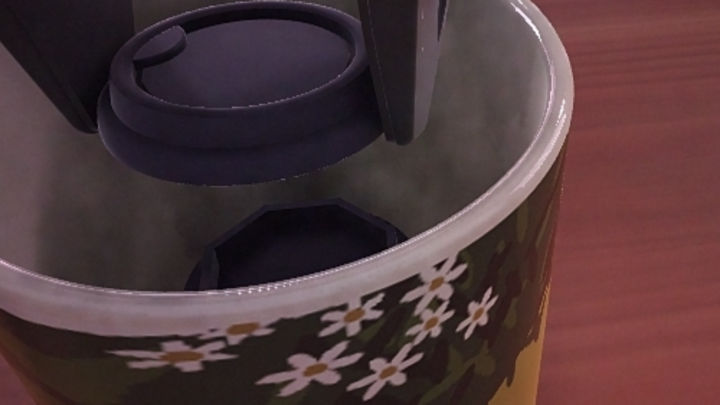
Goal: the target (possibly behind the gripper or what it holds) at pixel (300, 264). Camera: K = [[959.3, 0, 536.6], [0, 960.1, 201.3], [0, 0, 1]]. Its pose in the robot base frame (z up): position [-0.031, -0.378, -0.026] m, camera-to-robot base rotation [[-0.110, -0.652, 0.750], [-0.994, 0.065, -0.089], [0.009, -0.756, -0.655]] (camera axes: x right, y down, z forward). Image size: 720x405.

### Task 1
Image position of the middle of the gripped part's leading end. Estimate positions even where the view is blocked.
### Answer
x=255, y=104
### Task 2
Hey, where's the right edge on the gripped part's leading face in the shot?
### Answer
x=398, y=83
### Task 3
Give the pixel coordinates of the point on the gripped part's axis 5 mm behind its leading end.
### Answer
x=248, y=68
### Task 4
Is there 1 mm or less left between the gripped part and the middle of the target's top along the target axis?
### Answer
no
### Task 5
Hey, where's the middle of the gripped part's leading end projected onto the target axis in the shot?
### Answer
x=264, y=92
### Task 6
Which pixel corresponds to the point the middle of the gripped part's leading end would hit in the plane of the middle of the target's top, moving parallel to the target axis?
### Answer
x=293, y=277
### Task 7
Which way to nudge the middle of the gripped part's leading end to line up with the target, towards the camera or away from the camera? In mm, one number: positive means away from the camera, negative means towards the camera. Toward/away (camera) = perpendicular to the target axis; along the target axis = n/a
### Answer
2.3
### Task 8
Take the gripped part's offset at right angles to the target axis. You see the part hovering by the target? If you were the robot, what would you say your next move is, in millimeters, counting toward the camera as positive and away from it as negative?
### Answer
-2.3 mm
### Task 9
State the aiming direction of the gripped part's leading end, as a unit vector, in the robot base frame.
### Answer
[-0.09, 0.01, -1.00]
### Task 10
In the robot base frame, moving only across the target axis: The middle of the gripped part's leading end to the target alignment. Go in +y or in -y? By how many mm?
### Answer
0.8 mm -y
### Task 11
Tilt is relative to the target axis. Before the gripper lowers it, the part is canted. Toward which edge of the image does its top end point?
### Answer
Right
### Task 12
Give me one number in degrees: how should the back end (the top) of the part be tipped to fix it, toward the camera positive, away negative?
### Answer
+5.0°
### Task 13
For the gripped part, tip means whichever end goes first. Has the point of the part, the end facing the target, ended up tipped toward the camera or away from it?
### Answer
Toward the camera
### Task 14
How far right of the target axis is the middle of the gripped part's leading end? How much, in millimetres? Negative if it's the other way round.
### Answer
-1.3
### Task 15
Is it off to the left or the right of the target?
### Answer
left
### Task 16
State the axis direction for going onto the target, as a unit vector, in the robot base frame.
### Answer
[0.00, 0.00, -1.00]
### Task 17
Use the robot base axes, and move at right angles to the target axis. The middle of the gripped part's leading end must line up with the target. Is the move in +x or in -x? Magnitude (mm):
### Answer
2.5 mm +x
